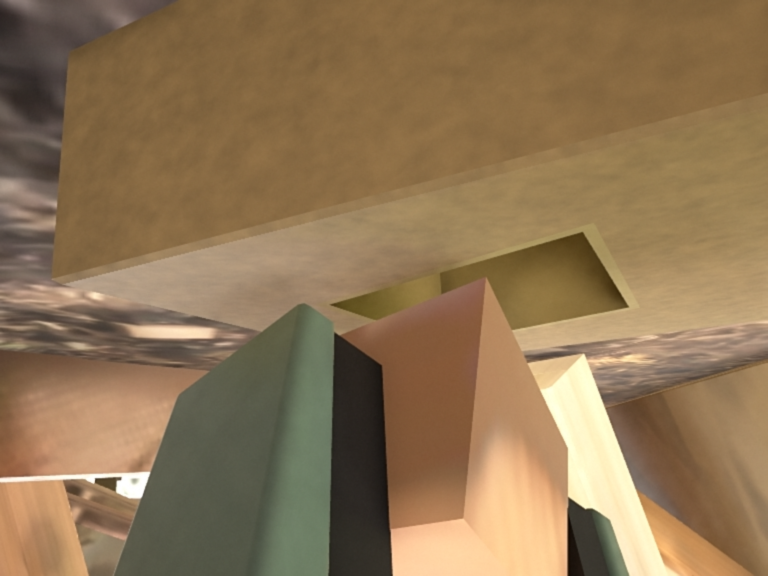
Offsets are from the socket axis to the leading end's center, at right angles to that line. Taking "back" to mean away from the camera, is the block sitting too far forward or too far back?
too far forward
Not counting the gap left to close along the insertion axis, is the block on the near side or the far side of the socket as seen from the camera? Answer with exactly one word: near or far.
near
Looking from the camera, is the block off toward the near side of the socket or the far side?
Near side
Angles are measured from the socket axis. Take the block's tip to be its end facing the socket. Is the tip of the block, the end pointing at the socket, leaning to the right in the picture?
Yes
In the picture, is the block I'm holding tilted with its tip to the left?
No
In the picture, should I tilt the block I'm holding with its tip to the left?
Yes
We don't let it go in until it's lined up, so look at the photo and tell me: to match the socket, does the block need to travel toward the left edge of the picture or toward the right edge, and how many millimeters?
Toward the right edge, 10.2 mm
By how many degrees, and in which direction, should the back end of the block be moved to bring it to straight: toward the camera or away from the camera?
24.8°, away from the camera
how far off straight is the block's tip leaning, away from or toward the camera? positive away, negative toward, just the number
+24.8°
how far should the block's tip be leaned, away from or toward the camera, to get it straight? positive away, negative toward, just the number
-24.8°
